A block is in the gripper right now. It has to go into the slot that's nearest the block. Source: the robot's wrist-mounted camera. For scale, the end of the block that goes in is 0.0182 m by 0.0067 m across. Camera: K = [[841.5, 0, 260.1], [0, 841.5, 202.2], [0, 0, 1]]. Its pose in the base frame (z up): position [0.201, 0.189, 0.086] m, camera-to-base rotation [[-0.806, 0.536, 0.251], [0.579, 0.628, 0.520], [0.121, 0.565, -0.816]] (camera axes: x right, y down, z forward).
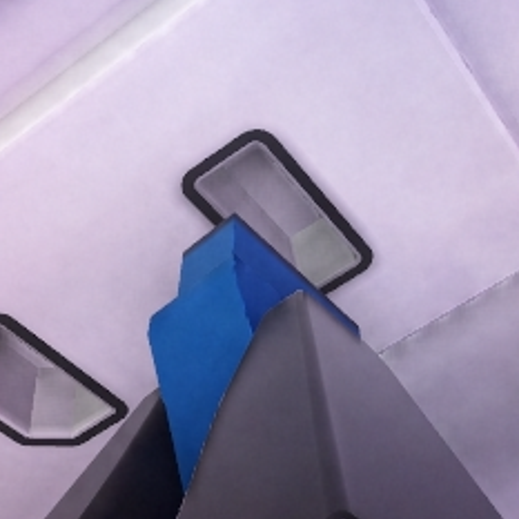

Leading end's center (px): (273, 290)
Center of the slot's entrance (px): (281, 223)
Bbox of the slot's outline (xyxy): [196, 142, 359, 294]
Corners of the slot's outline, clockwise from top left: (196, 184), (257, 142), (359, 260), (303, 294)
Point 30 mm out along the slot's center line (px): (336, 451)
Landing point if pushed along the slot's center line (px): (261, 229)

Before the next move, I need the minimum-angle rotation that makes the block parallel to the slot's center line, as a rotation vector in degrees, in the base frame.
[-6, -4, 0]

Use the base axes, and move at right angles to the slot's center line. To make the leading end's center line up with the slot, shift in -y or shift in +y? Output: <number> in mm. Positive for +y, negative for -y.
1

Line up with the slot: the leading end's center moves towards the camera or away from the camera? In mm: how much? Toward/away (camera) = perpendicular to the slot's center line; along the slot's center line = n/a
0 mm

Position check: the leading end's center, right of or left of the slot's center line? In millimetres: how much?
2 mm left

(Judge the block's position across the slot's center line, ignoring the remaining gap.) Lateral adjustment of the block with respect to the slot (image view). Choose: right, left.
Right

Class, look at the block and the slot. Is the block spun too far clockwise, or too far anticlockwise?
anticlockwise

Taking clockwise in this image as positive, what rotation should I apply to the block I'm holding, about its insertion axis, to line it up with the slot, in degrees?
+6.2°

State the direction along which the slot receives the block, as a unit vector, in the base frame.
[0.00, 0.00, -1.00]

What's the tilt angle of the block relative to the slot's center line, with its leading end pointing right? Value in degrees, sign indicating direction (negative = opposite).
6.0

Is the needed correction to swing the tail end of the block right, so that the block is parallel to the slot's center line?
Yes

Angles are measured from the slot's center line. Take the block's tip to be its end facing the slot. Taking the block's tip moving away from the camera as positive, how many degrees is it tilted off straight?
4.2°

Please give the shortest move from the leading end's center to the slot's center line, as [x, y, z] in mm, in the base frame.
[-2.1, 0.8, 0.0]
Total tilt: 7.4 deg
